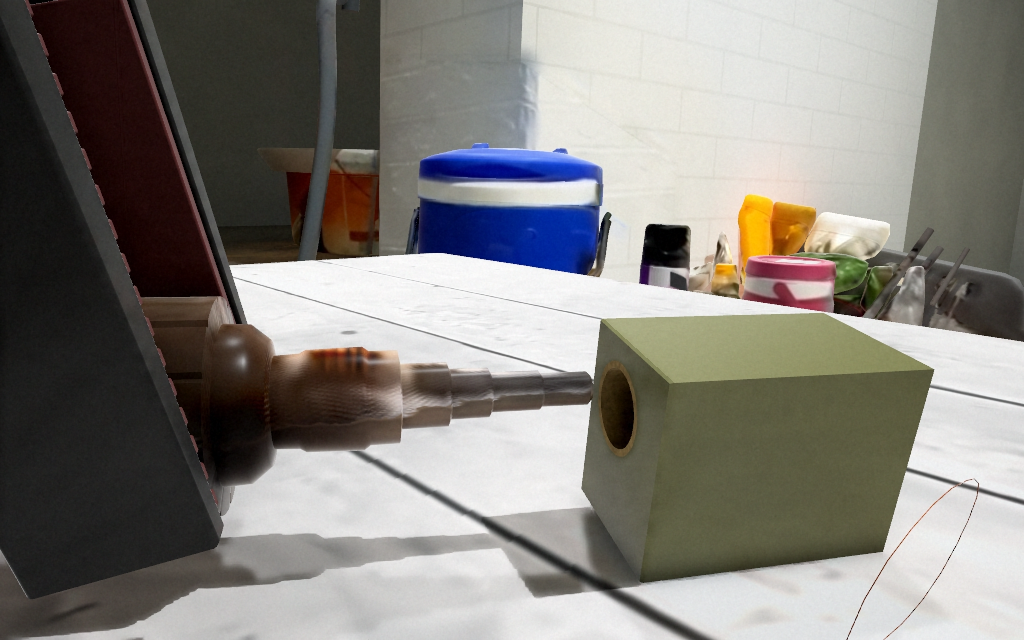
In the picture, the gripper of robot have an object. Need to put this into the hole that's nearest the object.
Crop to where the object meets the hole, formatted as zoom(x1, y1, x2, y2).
zoom(360, 290, 640, 570)
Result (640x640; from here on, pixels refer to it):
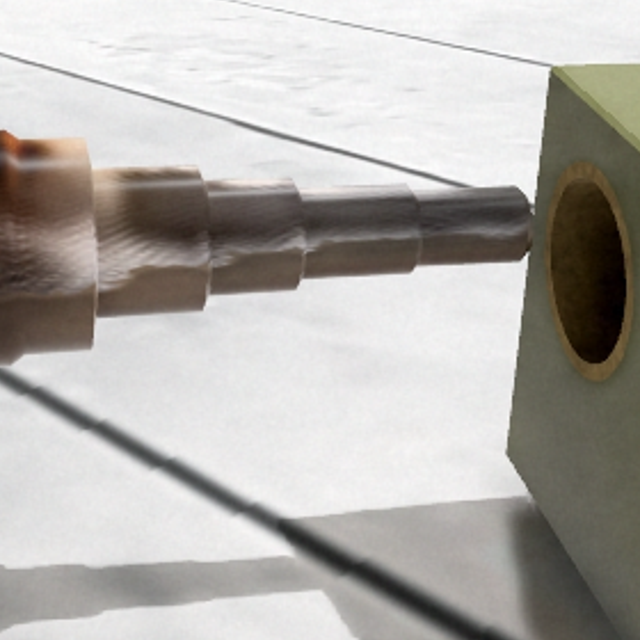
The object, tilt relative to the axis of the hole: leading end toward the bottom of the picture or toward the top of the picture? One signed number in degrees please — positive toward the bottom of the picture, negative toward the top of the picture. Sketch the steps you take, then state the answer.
Leading end at [524, 223]
30 mm back along its center line: [123, 241]
If it were straight, that would be at [126, 244]
The difference has a component of 3.1 px toward the top of the picture
At about 14.14 px/mm, that's 3.1 / 14.14 = 0.2 mm
Its tail end leans asin(0.2 / 30) = 0° that way
=> 0
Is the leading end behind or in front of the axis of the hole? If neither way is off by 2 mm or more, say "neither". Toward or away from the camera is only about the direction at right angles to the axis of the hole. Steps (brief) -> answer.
Leading end at [524, 223], hole at [586, 270]
Gap along the axis ≈ 4.6 mm
Pushed straight in, it lands at [580, 220]
Its miss has a component of 1.9 px away from the viewer
Scale that way ≈ 5.24 px/mm
Offset = 1.9 / 5.24 = 0.4 mm
=> neither
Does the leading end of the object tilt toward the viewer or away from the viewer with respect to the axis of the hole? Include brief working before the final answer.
If it were straight, the object would be seen about 69° from end-on
It's seen about 72° from end-on
Its tail end leans 72 - 69 = 3° away from the viewer, so its leading end points toward the viewer
=> toward
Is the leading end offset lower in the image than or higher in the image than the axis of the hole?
higher
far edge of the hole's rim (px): [551, 271]
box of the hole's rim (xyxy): [550, 178, 626, 364]
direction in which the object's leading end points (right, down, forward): [0.98, -0.03, 0.21]
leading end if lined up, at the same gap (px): [529, 273]
